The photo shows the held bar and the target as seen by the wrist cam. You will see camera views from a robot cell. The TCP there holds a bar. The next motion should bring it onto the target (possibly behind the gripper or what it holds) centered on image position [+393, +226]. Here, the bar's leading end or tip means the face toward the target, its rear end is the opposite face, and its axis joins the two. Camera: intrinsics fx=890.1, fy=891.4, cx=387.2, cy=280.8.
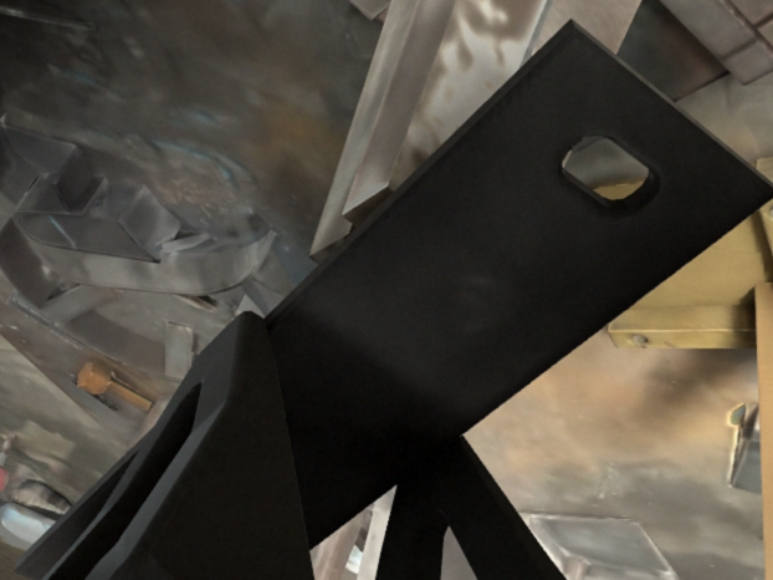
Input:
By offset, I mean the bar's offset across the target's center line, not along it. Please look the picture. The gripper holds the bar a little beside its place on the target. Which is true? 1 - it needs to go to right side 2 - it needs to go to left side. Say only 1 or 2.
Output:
2
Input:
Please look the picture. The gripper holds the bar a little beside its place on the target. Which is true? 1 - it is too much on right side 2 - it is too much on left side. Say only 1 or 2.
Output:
1
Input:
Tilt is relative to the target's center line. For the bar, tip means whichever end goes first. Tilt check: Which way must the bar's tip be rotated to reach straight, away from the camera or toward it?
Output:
The tip must be rotated 21° toward the camera.
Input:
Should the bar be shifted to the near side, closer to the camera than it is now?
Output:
Yes
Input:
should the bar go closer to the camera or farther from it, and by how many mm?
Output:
closer to the camera, 2.9 mm
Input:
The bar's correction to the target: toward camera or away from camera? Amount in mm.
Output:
Toward camera, 2.9 mm.
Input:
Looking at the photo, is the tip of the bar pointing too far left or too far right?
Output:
It's pointing too far left.
